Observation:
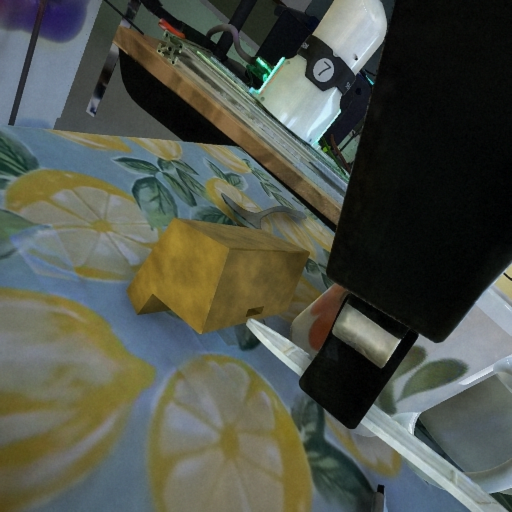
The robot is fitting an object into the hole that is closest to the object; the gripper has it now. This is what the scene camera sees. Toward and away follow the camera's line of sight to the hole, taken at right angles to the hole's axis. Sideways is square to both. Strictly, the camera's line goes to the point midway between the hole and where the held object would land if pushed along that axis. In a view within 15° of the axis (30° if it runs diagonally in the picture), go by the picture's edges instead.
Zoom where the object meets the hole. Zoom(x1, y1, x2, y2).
zoom(180, 290, 310, 420)
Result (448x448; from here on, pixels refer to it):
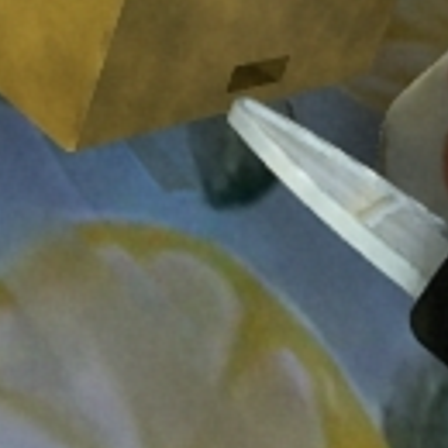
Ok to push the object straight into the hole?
No. Tilt the object's rear end 5 degrees towards the camera, pivoting on its leading end. Move the object 5 mm up in the image and 2 mm away from the camera. Then push it straight in.
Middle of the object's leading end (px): (234, 105)
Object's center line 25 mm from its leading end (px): (400, 235)
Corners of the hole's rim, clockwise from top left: (234, 66), (290, 55), (280, 80), (224, 94)
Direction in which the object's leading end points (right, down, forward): [-0.74, -0.47, 0.48]
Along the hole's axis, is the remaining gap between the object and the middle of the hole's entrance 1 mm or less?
Yes
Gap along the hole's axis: 1 mm
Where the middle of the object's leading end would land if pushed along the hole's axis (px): (230, 102)
